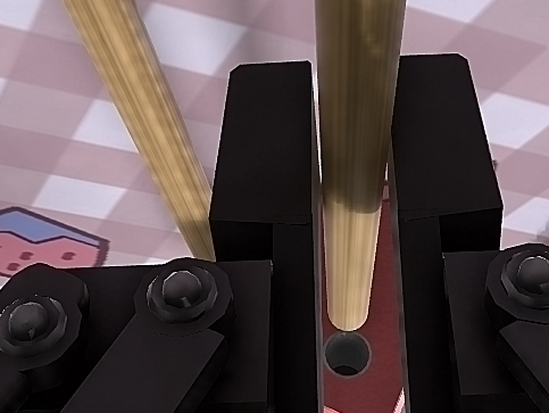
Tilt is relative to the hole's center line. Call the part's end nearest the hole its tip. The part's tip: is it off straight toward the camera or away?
Away, by 5°.
